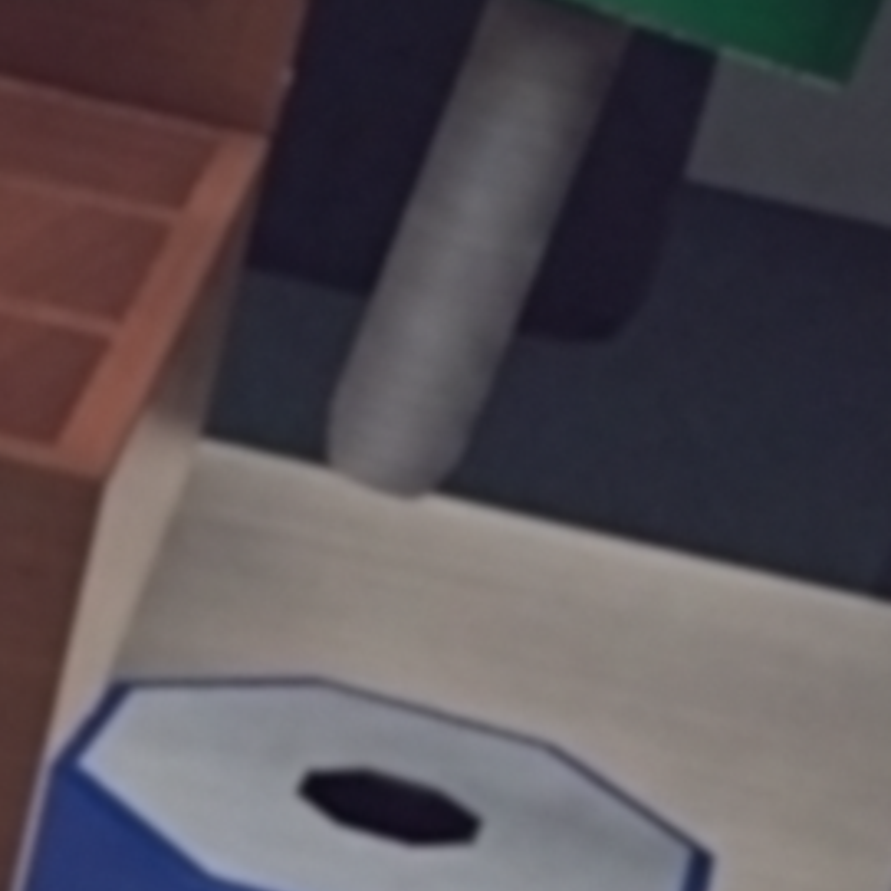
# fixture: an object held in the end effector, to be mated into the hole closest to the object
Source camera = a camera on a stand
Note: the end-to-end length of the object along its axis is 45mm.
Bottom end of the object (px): (375, 482)
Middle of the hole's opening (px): (389, 806)
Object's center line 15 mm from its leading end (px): (478, 223)
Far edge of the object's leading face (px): (378, 473)
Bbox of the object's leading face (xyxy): [319, 460, 430, 506]
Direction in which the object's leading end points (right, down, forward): [-0.32, 0.89, 0.32]
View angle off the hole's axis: 69°
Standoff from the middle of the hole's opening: 16.6 mm
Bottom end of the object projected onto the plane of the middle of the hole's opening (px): (303, 757)
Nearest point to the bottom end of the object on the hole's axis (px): (466, 527)
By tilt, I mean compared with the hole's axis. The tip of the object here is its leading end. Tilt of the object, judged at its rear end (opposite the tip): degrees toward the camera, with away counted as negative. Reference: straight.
-6°
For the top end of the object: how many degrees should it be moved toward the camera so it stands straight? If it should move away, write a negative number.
+6°
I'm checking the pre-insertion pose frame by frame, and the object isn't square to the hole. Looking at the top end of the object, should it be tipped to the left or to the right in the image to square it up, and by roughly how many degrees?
To the left, about 7°
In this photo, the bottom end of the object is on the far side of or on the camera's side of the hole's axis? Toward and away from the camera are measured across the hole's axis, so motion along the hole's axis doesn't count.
Far side
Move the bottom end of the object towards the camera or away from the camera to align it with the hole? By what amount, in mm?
4.2 mm towards
